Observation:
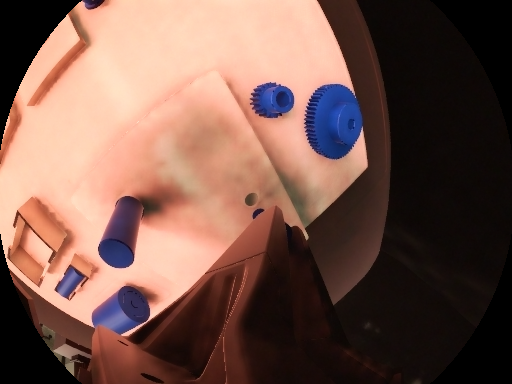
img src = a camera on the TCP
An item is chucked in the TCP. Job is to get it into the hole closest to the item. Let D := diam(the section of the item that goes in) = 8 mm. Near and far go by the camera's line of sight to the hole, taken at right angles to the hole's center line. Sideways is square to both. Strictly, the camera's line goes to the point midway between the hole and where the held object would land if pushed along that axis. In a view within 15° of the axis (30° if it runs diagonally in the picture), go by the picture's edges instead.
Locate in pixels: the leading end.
(259,214)
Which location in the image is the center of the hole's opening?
(251,199)
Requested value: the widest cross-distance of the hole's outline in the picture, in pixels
14 px
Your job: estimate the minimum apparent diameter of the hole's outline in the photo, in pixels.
12 px
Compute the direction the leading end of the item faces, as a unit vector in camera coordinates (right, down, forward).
[-0.29, -0.21, 0.93]
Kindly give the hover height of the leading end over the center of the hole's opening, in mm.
14.5 mm
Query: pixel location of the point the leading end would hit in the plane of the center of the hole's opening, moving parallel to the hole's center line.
(249,203)
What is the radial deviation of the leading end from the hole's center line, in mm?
3.0 mm
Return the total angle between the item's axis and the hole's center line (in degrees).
15°
